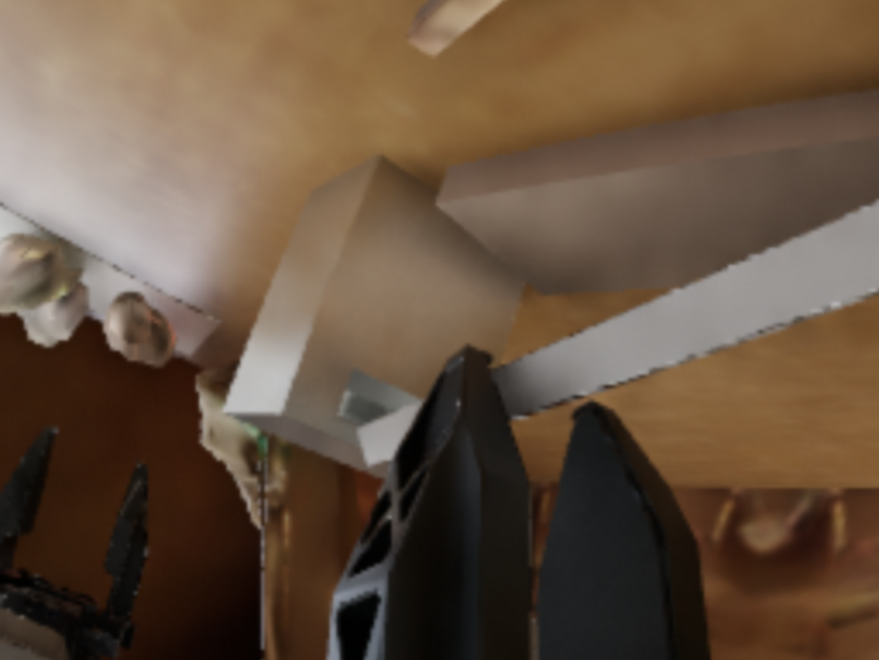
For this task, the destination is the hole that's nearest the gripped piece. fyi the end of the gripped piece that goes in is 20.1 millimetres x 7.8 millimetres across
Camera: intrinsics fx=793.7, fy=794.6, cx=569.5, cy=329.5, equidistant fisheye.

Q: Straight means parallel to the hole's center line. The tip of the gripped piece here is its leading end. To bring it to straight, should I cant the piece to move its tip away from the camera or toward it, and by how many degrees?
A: Tip toward the camera, 3°
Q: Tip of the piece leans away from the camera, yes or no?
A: Yes
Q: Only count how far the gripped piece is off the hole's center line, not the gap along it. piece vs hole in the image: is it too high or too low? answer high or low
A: low
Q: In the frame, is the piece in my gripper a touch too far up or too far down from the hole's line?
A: down
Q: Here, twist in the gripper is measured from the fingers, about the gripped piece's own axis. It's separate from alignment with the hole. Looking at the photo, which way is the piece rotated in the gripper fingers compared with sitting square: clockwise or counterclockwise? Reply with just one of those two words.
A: counterclockwise
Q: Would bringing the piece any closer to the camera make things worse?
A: No
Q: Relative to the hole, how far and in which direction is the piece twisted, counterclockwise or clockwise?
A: It's twisted 33° counterclockwise.
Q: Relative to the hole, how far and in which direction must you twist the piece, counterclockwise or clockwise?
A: Twist it 33° clockwise.
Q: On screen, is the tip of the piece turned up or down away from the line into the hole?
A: down
